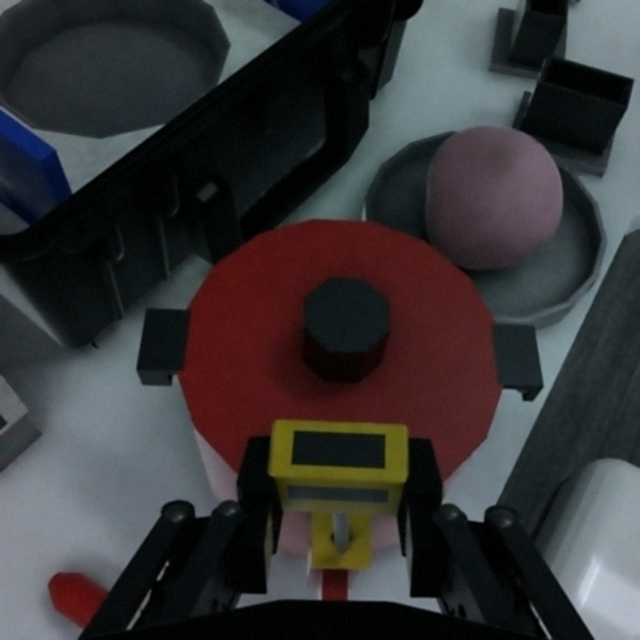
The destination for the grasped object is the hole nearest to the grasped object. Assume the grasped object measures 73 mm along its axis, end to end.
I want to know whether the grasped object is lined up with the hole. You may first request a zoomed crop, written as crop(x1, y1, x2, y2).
crop(300, 500, 400, 600)
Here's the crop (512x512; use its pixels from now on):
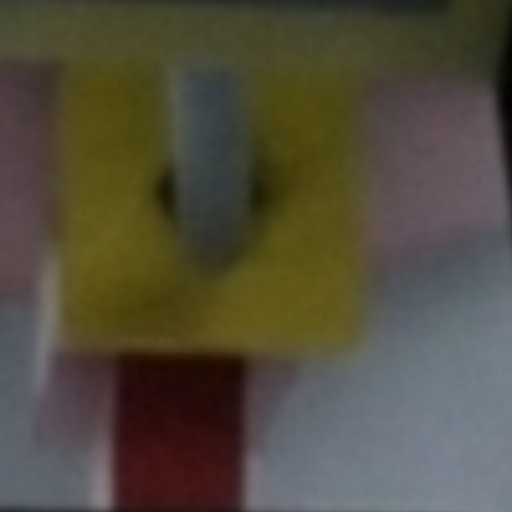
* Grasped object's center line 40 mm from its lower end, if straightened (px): [274, 80]
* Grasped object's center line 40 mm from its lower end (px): [207, 20]
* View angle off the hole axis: 14 degrees

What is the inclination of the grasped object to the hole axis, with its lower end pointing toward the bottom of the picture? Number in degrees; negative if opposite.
+4

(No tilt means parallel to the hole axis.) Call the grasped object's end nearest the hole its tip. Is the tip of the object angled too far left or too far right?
Too far right

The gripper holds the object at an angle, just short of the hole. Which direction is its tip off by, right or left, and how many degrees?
Right, 5 degrees
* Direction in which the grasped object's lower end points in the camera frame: [0.04, 0.57, 0.82]
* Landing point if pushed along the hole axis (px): [213, 271]
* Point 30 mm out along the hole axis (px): [253, 48]
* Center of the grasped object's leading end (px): [215, 264]
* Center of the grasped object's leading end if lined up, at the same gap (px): [213, 180]

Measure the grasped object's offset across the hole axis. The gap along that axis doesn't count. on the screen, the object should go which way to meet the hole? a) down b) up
b

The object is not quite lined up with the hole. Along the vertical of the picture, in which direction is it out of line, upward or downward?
Downward
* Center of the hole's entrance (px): [211, 188]

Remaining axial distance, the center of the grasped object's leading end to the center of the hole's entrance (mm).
Unclear from nearly end-on: roughly 0 to 13 mm. A look from the side would settle it.
